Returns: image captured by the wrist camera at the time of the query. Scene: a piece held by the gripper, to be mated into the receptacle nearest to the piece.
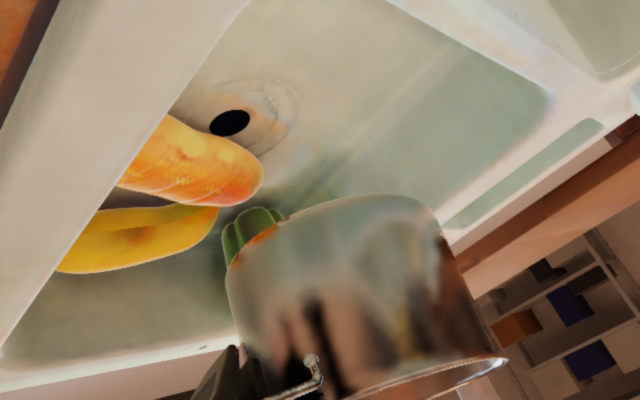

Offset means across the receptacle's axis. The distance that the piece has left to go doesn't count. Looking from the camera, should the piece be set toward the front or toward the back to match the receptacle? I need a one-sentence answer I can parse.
It should be set toward the front.
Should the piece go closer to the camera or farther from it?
Closer
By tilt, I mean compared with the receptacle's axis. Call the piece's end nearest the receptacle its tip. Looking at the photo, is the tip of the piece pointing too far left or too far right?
It's pointing too far right.
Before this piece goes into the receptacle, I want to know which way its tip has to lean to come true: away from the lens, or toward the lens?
Toward the lens
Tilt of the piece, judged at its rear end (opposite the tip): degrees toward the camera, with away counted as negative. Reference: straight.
2.4°
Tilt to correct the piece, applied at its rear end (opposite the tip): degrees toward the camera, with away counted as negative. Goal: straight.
-2.4°
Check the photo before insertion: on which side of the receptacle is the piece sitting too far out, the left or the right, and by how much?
The right, 14 mm
